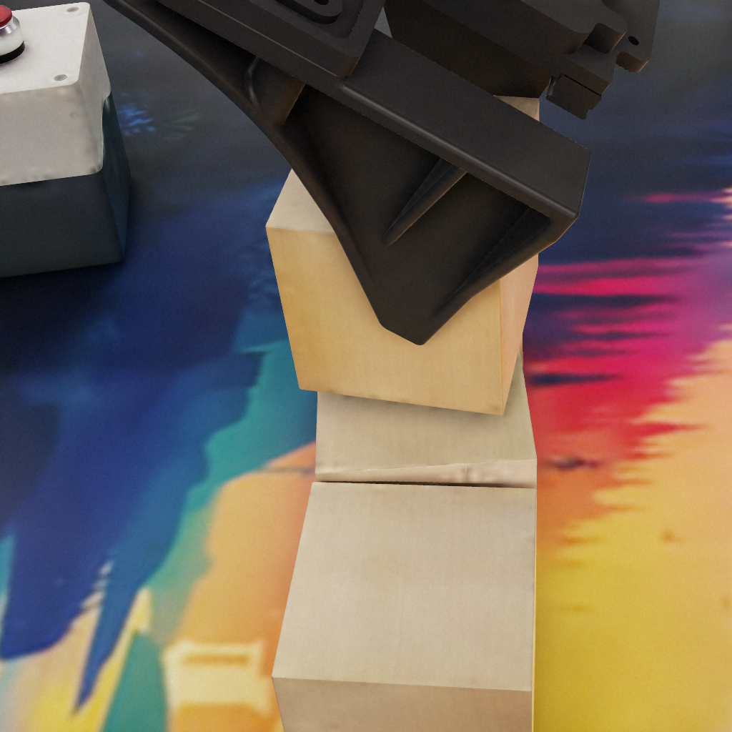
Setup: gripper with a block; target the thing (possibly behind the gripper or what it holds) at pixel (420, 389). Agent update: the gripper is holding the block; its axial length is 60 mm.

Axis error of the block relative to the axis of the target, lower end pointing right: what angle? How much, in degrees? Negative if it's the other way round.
0.9

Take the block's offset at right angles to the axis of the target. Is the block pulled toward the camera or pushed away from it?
pushed

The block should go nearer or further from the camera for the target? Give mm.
Nearer, 18 mm.

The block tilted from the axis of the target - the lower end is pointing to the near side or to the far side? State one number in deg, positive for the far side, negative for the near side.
6.8

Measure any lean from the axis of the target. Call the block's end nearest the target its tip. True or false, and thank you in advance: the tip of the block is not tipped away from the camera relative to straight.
False

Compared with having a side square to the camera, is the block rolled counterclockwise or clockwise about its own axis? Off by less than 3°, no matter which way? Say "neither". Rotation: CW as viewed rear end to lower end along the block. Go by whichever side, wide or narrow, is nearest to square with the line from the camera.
Clockwise

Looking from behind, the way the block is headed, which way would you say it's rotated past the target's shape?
Clockwise.

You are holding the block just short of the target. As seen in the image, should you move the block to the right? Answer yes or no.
No

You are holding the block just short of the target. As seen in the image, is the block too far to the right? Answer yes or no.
Yes
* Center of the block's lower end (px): (422, 326)
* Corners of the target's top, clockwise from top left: (318, 328), (514, 314), (538, 459), (313, 473)
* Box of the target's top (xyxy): [313, 314, 538, 473]
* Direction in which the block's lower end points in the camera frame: [0.10, 0.67, 0.73]
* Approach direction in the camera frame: [0.09, 0.75, 0.65]
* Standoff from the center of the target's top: 7 mm
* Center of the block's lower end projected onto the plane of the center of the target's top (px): (424, 345)
